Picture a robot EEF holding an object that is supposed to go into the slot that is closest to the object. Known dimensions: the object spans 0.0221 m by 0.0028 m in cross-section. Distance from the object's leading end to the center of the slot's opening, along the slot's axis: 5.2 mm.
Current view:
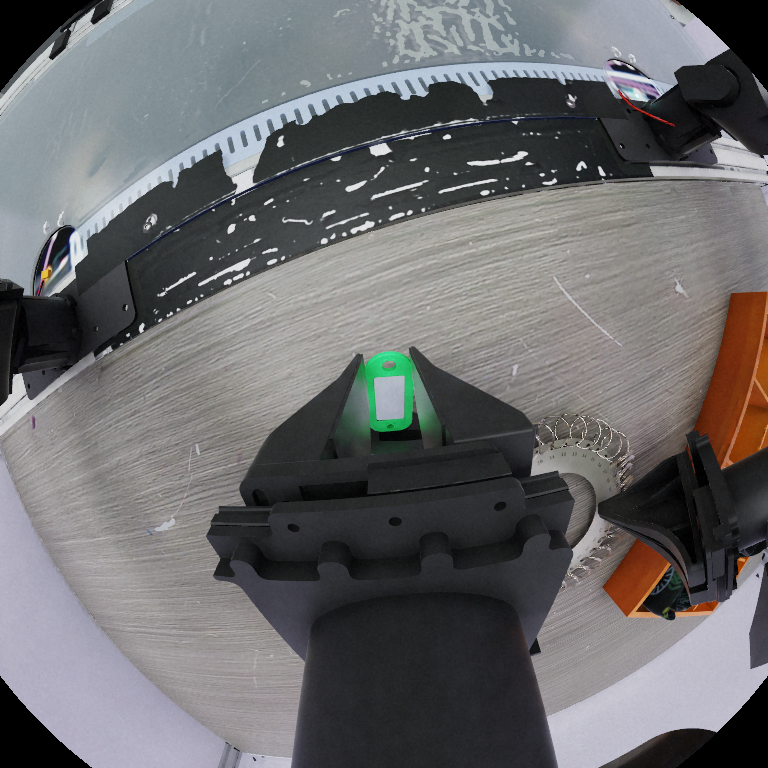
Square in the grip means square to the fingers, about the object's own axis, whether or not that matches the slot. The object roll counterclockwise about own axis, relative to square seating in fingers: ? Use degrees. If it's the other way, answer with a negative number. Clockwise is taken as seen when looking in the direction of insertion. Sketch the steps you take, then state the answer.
Across its leading end, its midline runs from (375, 431) to (406, 428)
Square in the fingers, that would run from (375, 430) to (406, 429)
So it's rolled about 2° counterclockwise
=> 2
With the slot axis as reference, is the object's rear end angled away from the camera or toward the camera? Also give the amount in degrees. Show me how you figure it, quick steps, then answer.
Leading end at (390, 429)
30 mm back along its center line: (389, 387)
If it were straight, that would be at (390, 388)
The difference has a component of 1.5 px away from the camera
At about 1.5 px/mm, that's 1.5 / 1.5 = 1.0 mm
Its rear end leans asin(1.0 / 30) = 2° that way, so its leading end points toward the camera
=> away, 2°
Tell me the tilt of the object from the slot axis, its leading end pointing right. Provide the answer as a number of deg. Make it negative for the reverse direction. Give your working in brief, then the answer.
Leading end at (390, 429)
30 mm back along its center line: (389, 387)
If it were straight, that would be at (390, 388)
The difference has a component of 0.7 px left
At about 2.17 px/mm, that's 0.7 / 2.17 = 0.3 mm
Its rear end leans asin(0.3 / 30) = 1° that way, so its leading end points right
=> 1
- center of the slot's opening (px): (403, 435)
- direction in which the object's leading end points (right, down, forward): [0.03, 0.75, 0.66]
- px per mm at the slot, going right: 1.9
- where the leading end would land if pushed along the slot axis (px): (390, 436)
